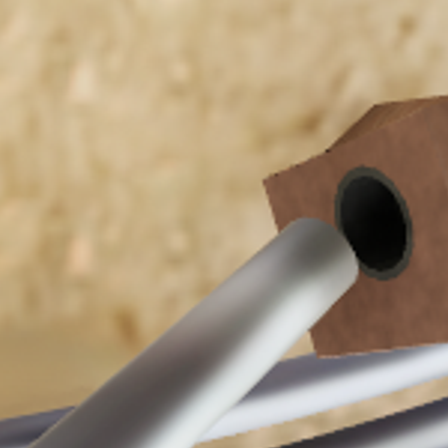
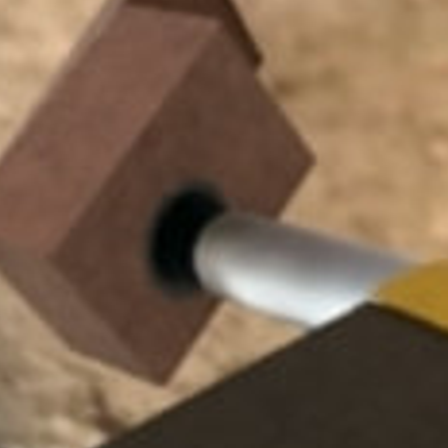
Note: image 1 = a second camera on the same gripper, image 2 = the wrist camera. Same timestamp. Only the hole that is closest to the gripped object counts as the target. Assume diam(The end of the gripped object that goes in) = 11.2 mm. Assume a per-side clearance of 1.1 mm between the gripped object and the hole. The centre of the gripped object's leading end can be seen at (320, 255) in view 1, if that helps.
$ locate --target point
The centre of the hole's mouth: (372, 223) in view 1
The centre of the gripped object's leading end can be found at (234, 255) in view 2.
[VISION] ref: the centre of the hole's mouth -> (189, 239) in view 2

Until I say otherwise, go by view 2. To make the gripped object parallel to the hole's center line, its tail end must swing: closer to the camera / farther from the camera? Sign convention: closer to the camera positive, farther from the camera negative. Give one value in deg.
-21
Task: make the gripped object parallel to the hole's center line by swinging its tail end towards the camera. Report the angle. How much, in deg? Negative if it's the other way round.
-21
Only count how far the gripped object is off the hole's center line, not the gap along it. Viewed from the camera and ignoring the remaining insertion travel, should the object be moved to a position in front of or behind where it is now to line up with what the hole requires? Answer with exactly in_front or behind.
behind
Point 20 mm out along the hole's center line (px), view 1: (252, 260)
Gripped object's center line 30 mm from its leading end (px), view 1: (170, 395)
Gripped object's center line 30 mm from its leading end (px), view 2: (346, 291)
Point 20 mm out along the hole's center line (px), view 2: (299, 273)
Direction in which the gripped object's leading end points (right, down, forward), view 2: [-0.36, 0.01, 0.93]
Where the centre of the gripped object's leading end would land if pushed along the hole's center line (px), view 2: (178, 237)
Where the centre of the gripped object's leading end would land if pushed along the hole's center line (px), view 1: (380, 235)
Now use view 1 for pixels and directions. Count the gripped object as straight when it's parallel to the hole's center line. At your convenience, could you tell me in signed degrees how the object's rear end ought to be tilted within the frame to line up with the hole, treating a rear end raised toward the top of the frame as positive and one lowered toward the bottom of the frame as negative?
+19°
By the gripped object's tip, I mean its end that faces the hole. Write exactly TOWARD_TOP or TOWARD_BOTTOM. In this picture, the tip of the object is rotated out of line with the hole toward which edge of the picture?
TOWARD_TOP
